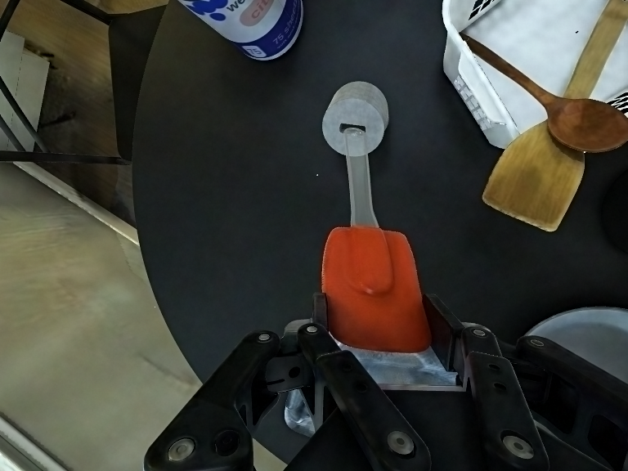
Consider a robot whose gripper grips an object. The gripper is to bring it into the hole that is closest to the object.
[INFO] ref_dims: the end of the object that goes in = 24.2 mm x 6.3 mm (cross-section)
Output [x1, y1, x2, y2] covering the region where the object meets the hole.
[310, 90, 410, 190]
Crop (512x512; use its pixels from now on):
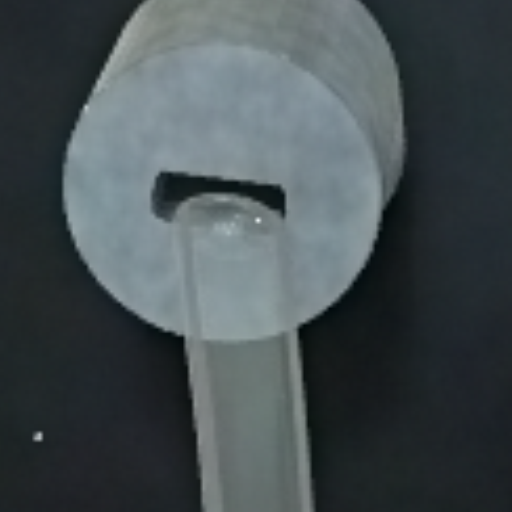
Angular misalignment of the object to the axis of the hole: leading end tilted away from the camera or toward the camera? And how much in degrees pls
away, 8.1°
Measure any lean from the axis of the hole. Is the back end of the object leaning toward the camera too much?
Yes
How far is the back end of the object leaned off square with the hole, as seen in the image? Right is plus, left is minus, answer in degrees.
10.8°
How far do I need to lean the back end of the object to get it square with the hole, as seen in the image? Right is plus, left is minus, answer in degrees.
-10.8°
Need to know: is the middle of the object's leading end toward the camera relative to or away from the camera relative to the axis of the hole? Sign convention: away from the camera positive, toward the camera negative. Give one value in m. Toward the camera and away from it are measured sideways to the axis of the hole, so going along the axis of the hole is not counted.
-0.0024
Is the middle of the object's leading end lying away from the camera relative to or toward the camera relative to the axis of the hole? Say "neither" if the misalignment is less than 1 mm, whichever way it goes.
toward
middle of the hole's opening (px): (217, 203)
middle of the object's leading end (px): (223, 202)
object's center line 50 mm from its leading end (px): (238, 313)
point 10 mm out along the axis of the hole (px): (209, 227)
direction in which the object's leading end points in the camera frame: [0.04, -0.69, 0.73]
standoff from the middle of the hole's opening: 0.0031 m
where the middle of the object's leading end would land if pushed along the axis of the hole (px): (225, 195)
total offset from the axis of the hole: 0.0026 m
